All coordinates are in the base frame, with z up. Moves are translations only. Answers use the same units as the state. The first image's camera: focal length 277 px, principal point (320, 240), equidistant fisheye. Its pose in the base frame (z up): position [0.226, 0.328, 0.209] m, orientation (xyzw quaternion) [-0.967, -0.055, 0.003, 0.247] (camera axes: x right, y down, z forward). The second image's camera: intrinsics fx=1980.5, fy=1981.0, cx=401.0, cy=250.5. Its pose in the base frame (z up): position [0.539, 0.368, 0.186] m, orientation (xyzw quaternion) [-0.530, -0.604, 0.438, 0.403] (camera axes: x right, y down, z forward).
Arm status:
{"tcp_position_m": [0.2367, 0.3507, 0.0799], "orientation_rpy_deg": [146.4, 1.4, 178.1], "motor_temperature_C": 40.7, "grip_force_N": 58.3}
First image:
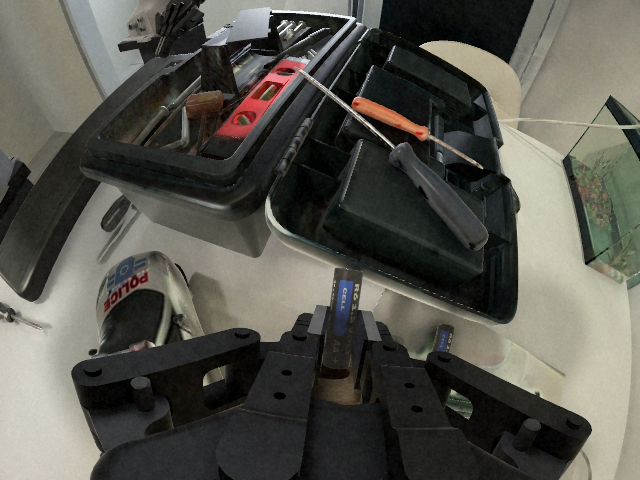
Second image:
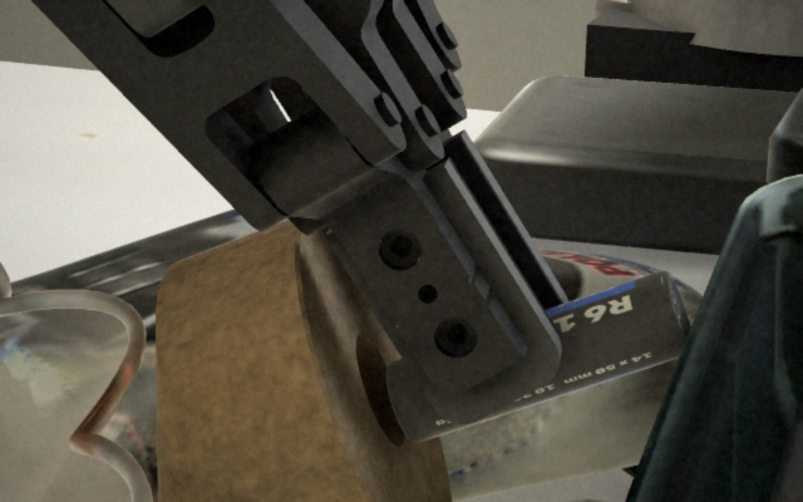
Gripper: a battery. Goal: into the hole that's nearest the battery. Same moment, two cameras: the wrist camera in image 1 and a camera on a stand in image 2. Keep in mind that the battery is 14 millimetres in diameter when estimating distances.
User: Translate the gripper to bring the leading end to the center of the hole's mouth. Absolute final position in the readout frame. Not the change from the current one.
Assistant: [0.2342, 0.3478, 0.0814]
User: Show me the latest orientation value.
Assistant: [146.4, 1.4, 178.1]
